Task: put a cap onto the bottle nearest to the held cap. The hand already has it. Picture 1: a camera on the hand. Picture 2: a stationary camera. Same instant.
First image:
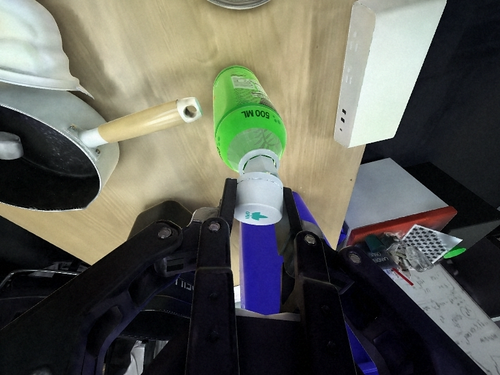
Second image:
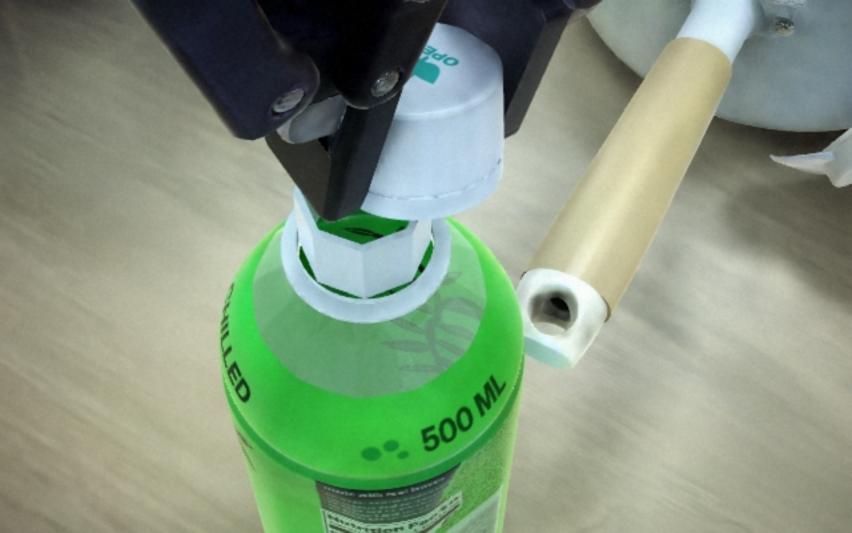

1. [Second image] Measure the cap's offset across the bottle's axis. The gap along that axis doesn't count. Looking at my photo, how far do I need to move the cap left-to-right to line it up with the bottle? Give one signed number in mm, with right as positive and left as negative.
-9.5 mm
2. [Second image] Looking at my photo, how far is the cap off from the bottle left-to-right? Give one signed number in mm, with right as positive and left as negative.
+9.5 mm
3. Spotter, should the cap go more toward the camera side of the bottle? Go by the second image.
No
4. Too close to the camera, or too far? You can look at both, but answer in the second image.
Too close.
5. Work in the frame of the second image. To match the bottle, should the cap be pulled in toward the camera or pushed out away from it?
Pushed out
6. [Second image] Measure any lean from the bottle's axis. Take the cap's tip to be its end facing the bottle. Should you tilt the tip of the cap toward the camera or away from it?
away
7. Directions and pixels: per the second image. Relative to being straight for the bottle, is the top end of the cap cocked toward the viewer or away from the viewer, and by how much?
Away from the viewer, 21°
